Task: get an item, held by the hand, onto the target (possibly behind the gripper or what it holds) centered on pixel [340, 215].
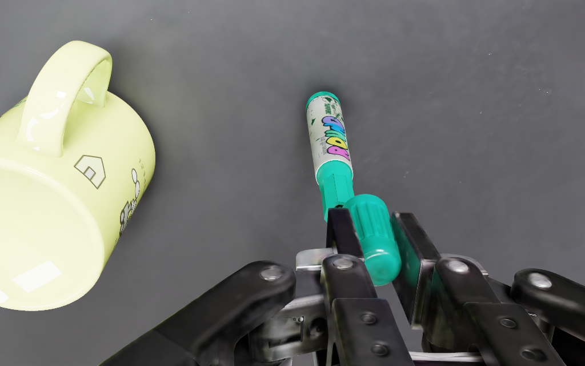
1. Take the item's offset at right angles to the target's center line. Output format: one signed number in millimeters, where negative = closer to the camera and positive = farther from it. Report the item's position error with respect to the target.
-3.5
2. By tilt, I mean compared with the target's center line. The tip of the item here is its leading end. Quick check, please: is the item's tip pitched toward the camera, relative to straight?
No
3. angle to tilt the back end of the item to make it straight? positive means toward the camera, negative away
-3°
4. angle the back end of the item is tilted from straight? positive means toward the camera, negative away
+3°
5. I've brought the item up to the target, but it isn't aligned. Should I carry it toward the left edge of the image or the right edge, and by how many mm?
The left edge, 8.2 mm
